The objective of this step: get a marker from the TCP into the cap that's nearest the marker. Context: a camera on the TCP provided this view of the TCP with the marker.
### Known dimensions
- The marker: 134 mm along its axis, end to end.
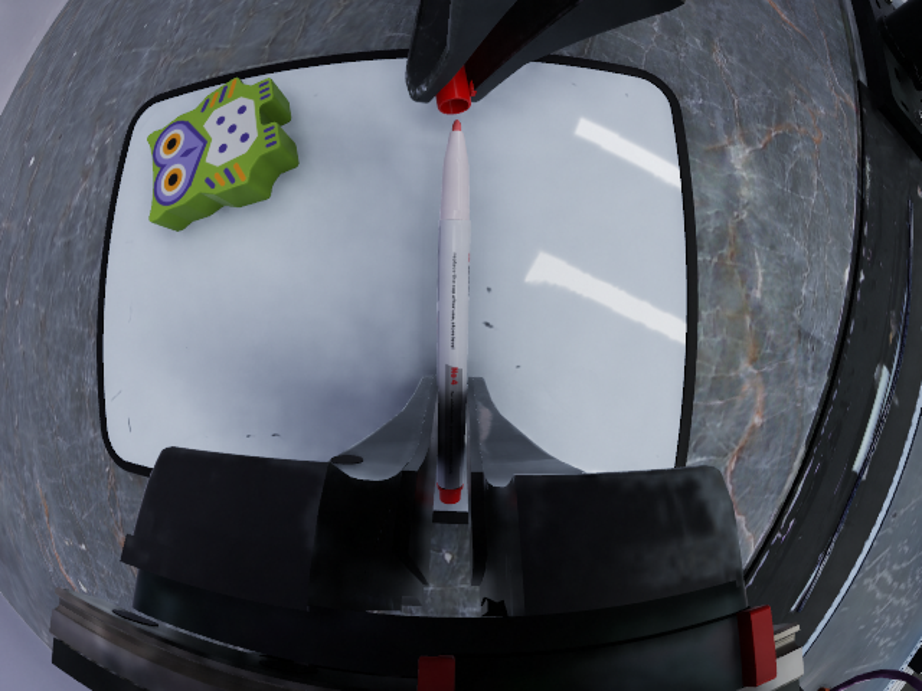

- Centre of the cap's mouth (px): (454, 106)
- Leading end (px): (457, 119)
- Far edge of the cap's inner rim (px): (455, 113)
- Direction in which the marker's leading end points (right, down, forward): [0.02, -0.97, -0.26]
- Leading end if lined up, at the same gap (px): (456, 115)
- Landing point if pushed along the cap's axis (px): (455, 110)
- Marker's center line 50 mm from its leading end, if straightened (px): (483, 272)
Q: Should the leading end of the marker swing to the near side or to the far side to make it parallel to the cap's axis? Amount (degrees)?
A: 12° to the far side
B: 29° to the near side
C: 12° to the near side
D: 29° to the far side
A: A
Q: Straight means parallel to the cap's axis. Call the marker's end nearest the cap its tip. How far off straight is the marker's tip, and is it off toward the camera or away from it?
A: 12°, toward the camera
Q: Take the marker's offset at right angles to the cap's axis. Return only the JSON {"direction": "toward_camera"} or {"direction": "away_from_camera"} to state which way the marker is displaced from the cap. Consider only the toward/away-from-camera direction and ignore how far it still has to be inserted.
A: {"direction": "away_from_camera"}
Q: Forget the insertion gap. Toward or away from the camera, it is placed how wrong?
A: Too far away from the camera
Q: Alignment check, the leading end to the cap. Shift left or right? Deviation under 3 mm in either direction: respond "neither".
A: neither
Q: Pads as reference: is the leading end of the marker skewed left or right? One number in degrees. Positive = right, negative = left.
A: 1
